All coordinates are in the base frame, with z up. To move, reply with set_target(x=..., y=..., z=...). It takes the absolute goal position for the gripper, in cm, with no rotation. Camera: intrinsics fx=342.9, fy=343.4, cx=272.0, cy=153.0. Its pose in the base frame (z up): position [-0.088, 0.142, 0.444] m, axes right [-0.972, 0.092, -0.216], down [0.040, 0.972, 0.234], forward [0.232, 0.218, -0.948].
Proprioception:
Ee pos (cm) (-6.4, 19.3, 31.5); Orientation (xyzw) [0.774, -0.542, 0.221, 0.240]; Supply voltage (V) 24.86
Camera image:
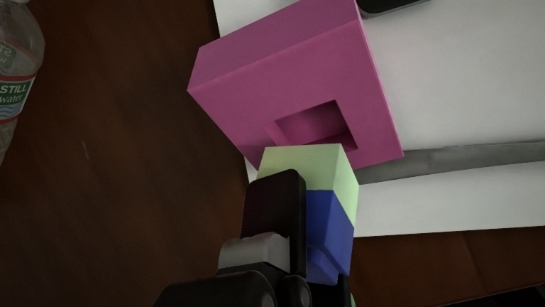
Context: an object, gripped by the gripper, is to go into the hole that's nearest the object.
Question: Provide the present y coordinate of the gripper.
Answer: 19.3 cm
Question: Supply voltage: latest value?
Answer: 24.86 V
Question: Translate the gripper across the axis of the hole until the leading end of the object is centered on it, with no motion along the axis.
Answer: set_target(x=-6.4, y=19.1, z=31.7)
